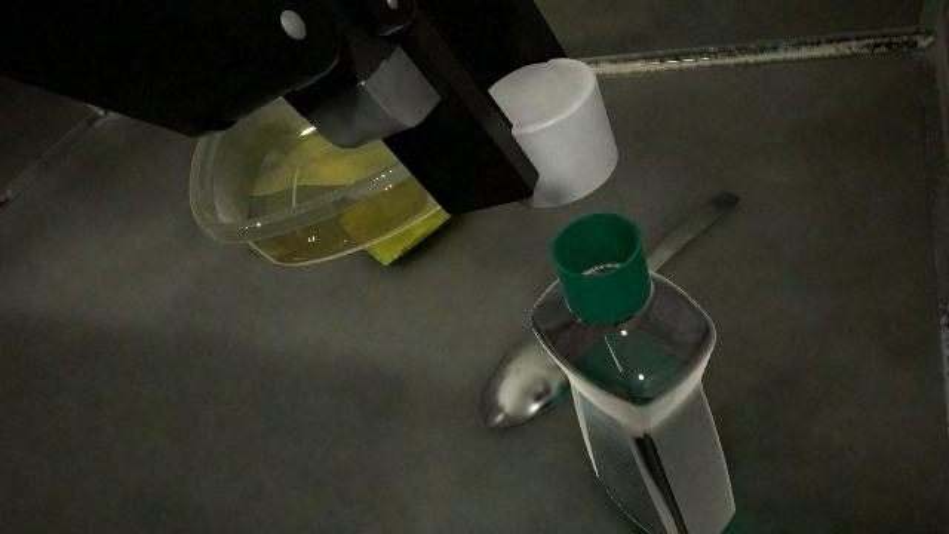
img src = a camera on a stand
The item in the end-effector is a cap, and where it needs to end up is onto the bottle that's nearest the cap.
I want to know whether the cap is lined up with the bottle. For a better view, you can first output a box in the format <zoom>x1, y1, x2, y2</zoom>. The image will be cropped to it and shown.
<zoom>440, 60, 750, 370</zoom>
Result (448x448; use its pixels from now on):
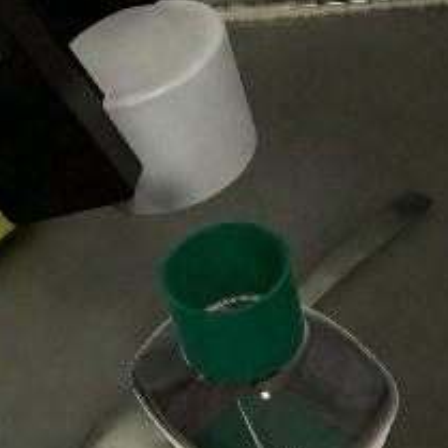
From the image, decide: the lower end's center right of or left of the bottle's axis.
Left
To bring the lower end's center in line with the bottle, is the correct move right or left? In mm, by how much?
Right, 2.8 mm
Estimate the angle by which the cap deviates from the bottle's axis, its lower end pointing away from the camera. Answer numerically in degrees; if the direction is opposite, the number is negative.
-1
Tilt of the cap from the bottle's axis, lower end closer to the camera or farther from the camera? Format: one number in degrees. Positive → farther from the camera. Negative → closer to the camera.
-1
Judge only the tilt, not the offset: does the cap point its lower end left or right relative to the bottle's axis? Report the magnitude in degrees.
Right, 3°
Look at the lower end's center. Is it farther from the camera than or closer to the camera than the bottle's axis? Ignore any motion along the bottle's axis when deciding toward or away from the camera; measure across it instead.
Farther
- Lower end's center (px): [173, 157]
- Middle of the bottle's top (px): [223, 267]
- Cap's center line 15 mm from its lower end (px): [140, 68]
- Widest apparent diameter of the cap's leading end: 171 px
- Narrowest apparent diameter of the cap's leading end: 98 px
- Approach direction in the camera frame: [0.31, 0.68, 0.67]
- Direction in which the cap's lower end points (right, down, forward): [0.36, 0.67, 0.65]
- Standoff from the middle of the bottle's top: 22.0 mm
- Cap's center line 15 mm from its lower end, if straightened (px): [146, 67]
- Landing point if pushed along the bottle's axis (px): [205, 268]
